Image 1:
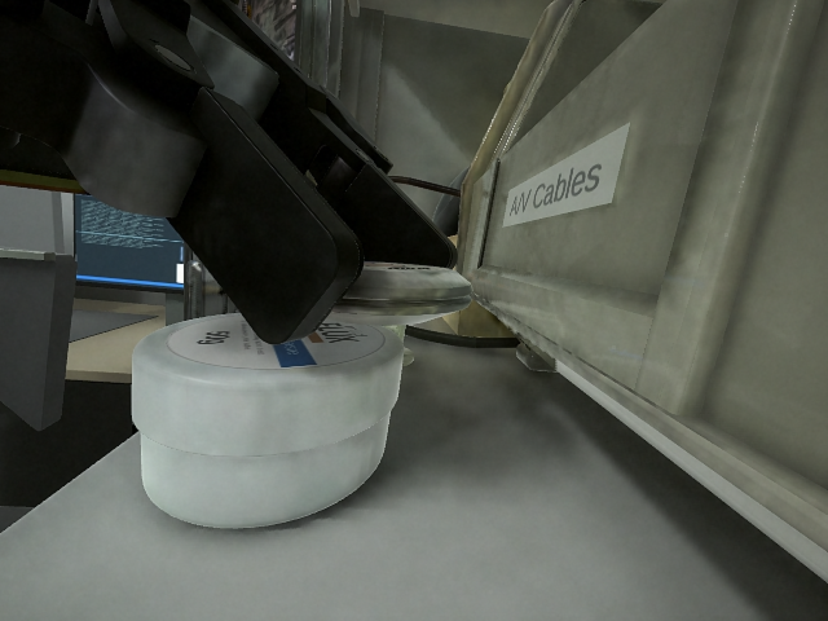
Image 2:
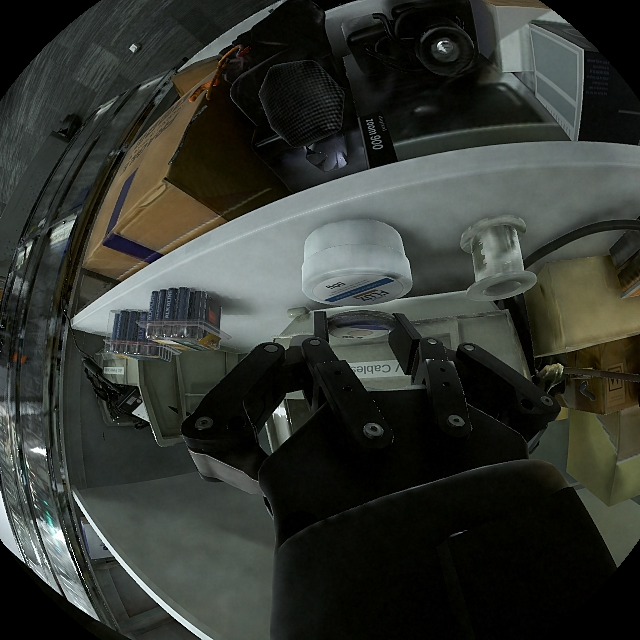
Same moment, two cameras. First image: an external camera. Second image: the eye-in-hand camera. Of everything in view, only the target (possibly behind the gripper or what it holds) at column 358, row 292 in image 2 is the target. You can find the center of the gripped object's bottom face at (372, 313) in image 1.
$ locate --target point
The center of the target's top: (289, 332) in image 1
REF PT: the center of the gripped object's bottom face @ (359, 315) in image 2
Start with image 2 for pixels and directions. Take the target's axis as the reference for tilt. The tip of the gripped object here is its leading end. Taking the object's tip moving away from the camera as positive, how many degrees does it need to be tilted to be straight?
-2°
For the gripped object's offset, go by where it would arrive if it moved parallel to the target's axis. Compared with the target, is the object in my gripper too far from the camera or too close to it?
It's too far from the camera.
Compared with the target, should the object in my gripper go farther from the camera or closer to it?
It should go closer to the camera.
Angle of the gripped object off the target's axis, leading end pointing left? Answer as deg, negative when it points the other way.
-1
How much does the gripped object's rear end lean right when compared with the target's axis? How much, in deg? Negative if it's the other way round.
-1
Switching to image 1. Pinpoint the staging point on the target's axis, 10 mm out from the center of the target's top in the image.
(290, 291)
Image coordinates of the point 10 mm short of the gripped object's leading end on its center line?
(374, 268)
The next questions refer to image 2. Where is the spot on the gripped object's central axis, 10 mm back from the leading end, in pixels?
(360, 332)
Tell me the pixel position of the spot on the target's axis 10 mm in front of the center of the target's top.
(359, 310)
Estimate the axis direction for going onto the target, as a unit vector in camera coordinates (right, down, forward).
[-0.02, -0.97, 0.25]
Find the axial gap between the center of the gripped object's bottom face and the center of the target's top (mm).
7.6 mm
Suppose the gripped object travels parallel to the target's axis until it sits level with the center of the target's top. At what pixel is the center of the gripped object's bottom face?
(358, 303)
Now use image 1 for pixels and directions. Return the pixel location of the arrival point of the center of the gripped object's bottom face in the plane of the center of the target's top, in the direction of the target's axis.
(370, 346)
